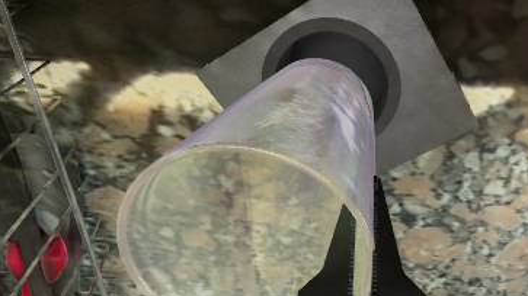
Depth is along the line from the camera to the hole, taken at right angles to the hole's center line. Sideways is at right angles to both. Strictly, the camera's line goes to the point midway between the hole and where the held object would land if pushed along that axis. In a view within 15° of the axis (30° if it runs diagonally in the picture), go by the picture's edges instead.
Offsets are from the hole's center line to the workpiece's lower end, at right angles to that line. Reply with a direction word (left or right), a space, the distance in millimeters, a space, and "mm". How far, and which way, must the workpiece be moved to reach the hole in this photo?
right 1 mm

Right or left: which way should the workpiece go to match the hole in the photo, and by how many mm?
Right, 1 mm

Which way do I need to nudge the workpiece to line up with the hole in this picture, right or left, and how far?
Right, 1 mm

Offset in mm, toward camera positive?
-8 mm

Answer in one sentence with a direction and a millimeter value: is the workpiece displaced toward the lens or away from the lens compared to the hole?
It is displaced 8 mm away from the lens.
